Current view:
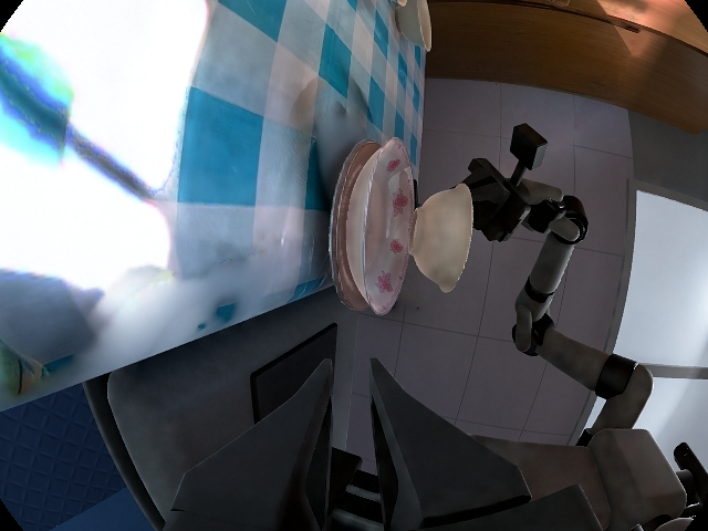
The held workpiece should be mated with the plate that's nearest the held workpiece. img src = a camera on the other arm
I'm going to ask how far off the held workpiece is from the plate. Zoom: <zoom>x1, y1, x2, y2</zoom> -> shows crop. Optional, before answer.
<zoom>240, 100, 550, 410</zoom>
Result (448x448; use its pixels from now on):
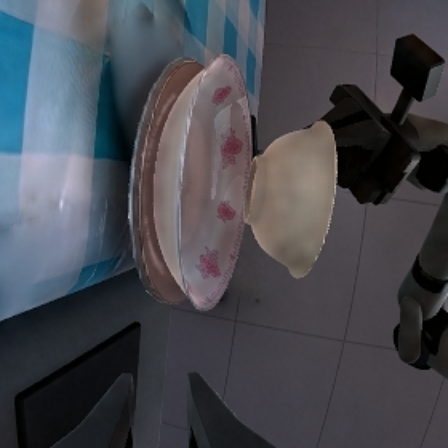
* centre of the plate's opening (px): (224, 182)
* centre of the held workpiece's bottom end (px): (250, 189)
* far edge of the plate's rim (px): (249, 185)
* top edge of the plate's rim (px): (235, 63)
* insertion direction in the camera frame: [-0.92, -0.14, 0.37]
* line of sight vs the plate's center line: 75°
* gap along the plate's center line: 16.6 mm
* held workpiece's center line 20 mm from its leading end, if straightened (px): (278, 192)
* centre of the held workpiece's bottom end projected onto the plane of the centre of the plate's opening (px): (227, 186)
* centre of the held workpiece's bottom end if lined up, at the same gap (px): (248, 184)
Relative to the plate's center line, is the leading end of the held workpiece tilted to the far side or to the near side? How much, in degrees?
19° to the near side
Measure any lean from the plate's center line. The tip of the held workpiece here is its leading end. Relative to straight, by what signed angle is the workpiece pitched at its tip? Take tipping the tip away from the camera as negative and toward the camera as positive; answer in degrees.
+19°
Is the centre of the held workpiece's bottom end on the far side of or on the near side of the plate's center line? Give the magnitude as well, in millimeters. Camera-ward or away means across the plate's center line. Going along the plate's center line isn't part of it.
Can't tell exactly from this view: probably between 2.0 mm to the far side and 21.0 mm to the far side. I'd look again from closer, or from another side.
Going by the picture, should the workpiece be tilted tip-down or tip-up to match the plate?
tip-down
